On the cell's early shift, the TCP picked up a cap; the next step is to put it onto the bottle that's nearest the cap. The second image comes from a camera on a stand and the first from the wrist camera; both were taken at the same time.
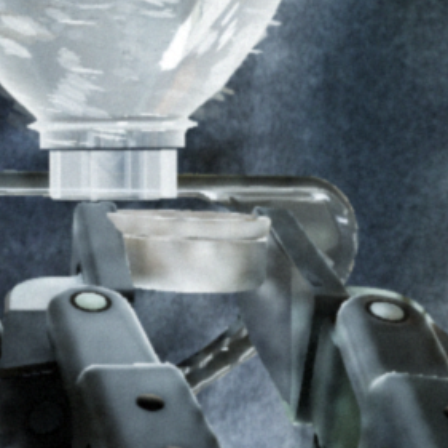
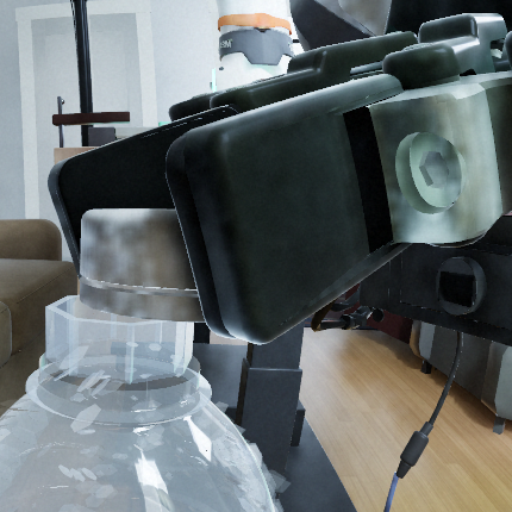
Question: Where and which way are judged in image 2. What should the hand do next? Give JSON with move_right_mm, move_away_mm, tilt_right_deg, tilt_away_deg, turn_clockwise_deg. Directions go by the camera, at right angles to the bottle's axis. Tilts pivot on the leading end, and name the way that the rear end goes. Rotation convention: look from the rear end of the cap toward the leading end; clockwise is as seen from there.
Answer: {"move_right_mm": -9.1, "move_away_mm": 9.2, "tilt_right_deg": 1, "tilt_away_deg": -2, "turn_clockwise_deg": 0}
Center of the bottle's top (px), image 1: (112, 196)
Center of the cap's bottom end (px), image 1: (186, 214)
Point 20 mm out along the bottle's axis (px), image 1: (112, 308)
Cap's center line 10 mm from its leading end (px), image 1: (184, 271)
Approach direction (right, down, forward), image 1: [-0.01, -1.00, -0.07]
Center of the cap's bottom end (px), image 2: (185, 300)
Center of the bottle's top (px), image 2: (121, 306)
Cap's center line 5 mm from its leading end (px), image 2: (186, 263)
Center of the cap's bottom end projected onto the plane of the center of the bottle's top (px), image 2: (184, 324)
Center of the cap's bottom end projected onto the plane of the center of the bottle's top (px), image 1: (186, 196)
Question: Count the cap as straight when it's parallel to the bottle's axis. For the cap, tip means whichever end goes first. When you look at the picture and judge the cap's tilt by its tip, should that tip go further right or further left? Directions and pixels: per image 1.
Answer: The tip should go further left.
